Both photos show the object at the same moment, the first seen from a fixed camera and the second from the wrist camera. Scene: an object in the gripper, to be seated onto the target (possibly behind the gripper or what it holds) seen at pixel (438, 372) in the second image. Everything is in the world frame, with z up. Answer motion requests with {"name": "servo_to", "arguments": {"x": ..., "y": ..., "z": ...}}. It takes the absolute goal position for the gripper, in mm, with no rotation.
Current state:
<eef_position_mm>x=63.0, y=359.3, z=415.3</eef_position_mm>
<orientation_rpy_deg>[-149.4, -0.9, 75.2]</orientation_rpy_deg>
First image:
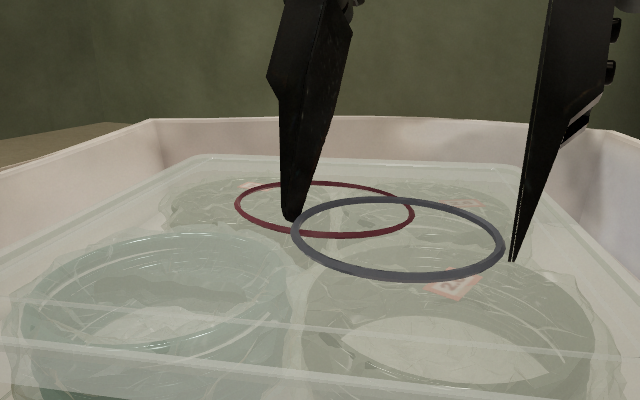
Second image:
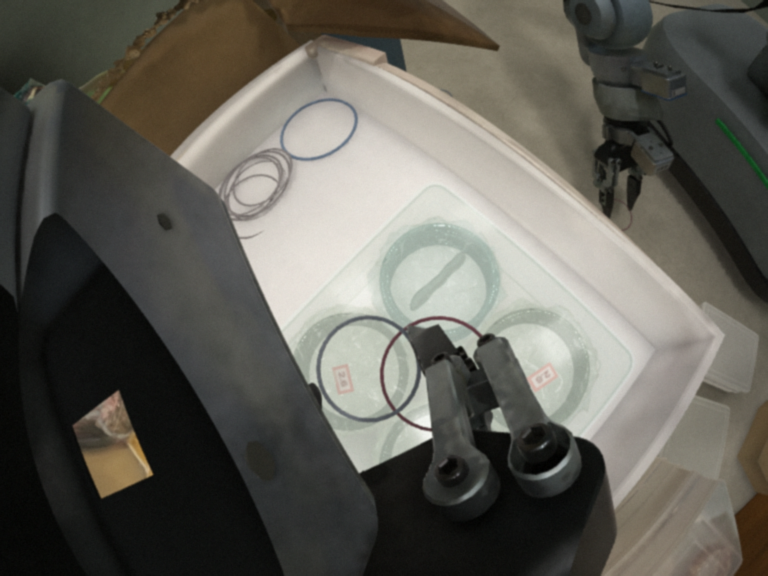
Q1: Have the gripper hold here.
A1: {"name": "servo_to", "arguments": {"x": 63.0, "y": 359.3, "z": 415.3}}
